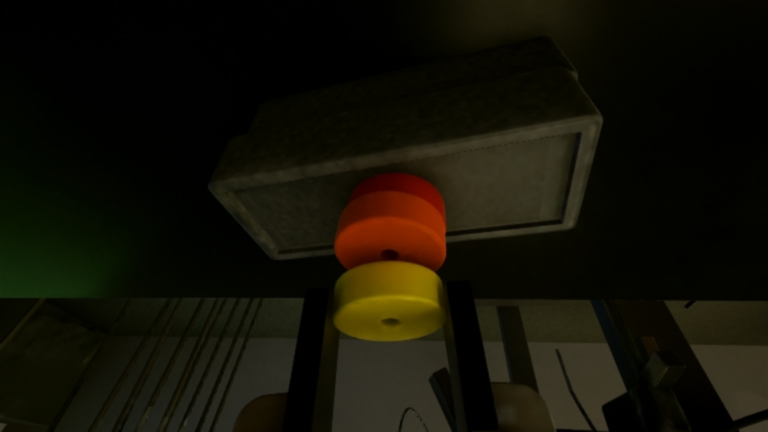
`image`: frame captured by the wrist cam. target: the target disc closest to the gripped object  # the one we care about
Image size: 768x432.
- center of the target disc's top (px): (389, 256)
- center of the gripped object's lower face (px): (388, 287)
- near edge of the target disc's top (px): (391, 219)
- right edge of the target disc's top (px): (446, 260)
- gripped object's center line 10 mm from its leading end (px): (389, 318)
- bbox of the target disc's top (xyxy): [333, 219, 446, 285]
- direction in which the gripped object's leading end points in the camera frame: [-0.02, -0.77, 0.64]
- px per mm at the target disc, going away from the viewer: 1.9
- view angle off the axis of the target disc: 55°
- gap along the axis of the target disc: 4.2 mm
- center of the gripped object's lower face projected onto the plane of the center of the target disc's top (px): (389, 276)
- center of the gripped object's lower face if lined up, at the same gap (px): (388, 268)
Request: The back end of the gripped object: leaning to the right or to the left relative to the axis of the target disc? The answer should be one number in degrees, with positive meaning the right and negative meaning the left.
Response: 5
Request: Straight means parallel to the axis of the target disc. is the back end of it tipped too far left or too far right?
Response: right
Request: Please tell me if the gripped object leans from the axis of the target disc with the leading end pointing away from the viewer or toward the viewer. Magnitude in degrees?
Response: 2° toward
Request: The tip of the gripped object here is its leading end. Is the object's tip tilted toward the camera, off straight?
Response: Yes.
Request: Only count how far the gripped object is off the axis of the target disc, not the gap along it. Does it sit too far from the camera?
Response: Yes.
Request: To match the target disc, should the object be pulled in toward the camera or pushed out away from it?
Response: Pulled in
